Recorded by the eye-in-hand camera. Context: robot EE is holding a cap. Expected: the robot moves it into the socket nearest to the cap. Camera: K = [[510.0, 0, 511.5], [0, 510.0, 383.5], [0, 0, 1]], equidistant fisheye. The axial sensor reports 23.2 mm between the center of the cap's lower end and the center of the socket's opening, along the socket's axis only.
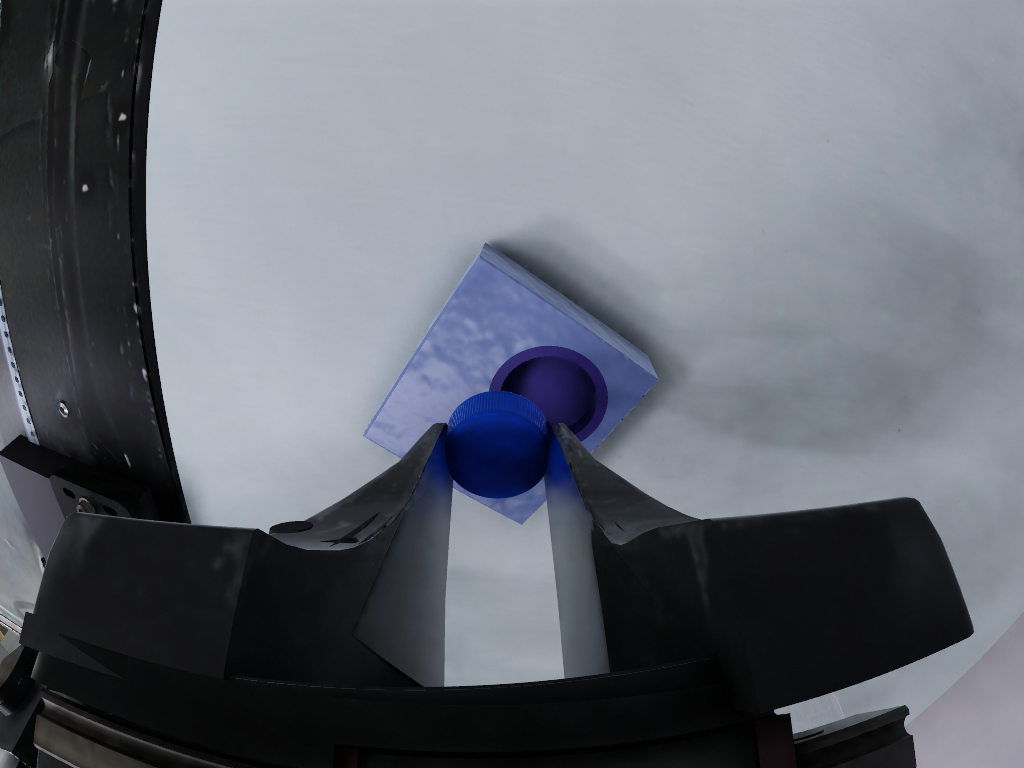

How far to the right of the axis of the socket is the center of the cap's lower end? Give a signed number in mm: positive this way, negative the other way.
-15.6

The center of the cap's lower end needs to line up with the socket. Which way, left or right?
right

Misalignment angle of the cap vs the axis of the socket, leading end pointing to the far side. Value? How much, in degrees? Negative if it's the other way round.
0

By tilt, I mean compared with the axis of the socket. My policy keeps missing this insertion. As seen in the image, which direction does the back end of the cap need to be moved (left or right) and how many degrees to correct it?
Left, 3 degrees

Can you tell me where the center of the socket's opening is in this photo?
[548, 401]

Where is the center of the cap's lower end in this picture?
[497, 435]

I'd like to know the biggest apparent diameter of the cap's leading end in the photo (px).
102 px

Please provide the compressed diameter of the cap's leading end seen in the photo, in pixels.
86 px

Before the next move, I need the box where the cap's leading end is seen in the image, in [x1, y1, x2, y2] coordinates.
[446, 390, 548, 476]

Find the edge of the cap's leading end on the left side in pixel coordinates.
[446, 434]

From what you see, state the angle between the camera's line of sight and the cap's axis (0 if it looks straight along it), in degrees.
33°

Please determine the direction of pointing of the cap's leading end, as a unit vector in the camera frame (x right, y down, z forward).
[-0.01, -0.45, 0.89]

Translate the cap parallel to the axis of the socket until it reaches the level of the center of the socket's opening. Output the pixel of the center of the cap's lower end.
[502, 398]

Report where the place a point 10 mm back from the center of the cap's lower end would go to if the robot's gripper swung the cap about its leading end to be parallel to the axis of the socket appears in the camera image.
[495, 455]
